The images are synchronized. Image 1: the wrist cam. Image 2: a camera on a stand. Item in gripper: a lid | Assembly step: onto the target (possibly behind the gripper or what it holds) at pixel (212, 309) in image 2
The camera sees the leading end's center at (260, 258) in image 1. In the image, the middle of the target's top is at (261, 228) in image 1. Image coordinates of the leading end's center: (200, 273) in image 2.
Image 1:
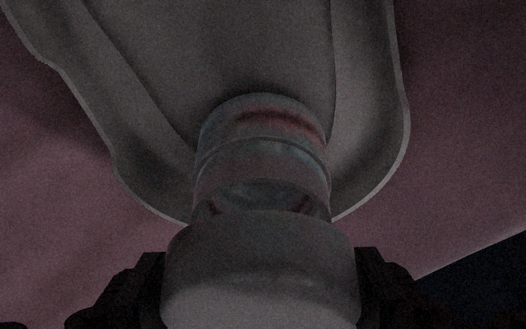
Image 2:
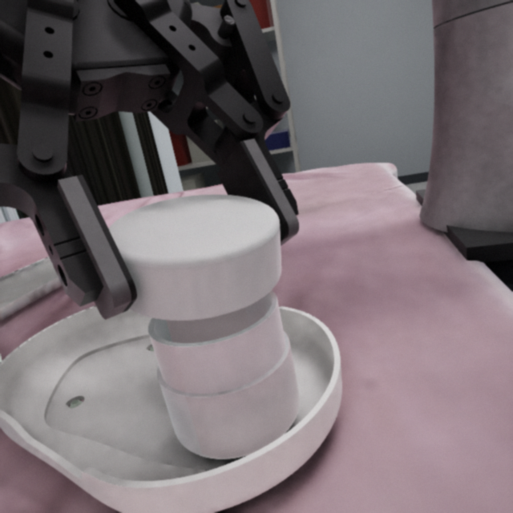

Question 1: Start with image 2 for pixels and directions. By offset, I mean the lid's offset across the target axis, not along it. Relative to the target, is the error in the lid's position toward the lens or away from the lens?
Away from the lens
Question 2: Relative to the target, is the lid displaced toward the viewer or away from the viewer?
Away from the viewer
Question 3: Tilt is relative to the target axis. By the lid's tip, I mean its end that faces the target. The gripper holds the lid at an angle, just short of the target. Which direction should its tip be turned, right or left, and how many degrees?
Right, 5 degrees
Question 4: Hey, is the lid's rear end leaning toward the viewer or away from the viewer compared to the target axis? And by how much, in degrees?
toward, 9 degrees
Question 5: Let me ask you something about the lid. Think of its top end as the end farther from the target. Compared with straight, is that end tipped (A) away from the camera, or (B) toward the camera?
B
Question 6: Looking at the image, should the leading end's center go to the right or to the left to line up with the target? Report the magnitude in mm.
right, 1 mm
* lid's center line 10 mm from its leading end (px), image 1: (260, 289)
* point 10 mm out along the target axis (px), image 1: (260, 253)
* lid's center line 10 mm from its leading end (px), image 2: (196, 246)
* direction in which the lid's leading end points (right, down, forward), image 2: [0.06, 0.89, 0.45]
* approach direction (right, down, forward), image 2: [0.18, 0.93, 0.33]
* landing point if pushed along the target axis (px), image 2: (208, 308)
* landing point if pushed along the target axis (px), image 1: (260, 223)
